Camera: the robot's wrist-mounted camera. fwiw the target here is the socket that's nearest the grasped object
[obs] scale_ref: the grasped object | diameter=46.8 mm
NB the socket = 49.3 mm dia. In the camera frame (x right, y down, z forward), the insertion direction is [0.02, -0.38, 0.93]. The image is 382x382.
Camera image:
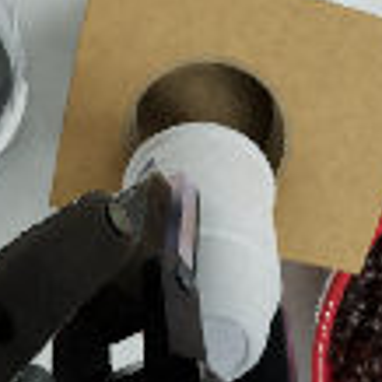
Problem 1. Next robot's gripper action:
Tilt the grasped object's tail end 9 degrees toward the viewer, pivoting on its leading end. Shift the grasped object 3.6 mm to the right and 14.2 mm toward the viewer. Then guide it straight in.
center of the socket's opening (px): [207, 139]
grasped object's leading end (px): [198, 191]
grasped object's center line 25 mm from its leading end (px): [200, 234]
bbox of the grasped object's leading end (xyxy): [123, 121, 273, 254]
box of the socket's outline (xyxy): [128, 62, 285, 212]
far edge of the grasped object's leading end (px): [202, 254]
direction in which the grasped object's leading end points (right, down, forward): [0.01, -0.51, 0.86]
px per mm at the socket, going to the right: 3.2
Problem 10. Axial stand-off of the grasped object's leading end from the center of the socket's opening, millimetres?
Can't tell exactly at this size: about 0 to 12 mm. A closer look would settle it.
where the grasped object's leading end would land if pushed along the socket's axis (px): [198, 182]
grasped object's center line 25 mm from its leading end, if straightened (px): [199, 222]
